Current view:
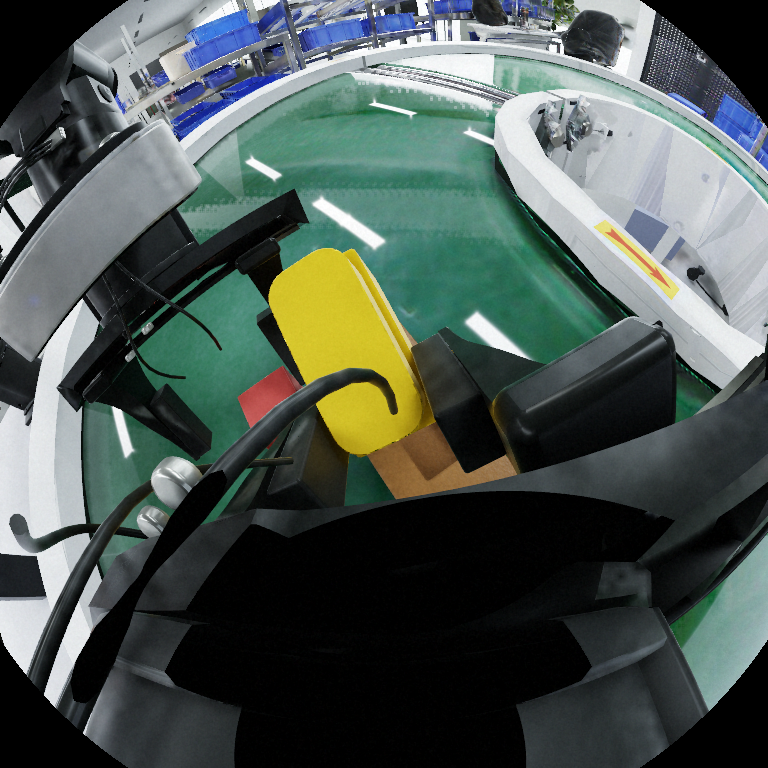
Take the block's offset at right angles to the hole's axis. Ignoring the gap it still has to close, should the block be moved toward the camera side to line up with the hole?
Yes
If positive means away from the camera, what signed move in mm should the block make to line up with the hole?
-18.5 mm
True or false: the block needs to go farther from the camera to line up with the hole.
False
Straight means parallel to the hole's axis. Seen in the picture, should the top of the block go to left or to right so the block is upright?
right
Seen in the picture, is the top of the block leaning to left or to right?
left
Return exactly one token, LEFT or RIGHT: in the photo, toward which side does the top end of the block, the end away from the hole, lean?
LEFT
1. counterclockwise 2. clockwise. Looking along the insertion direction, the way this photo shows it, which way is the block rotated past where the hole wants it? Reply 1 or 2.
2
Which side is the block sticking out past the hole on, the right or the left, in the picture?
left
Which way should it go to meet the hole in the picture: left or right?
Right
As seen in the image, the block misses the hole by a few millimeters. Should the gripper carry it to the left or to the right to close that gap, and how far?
To the right, 13.0 mm
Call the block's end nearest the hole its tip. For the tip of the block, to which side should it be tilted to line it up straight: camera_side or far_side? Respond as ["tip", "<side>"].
["tip", "camera_side"]
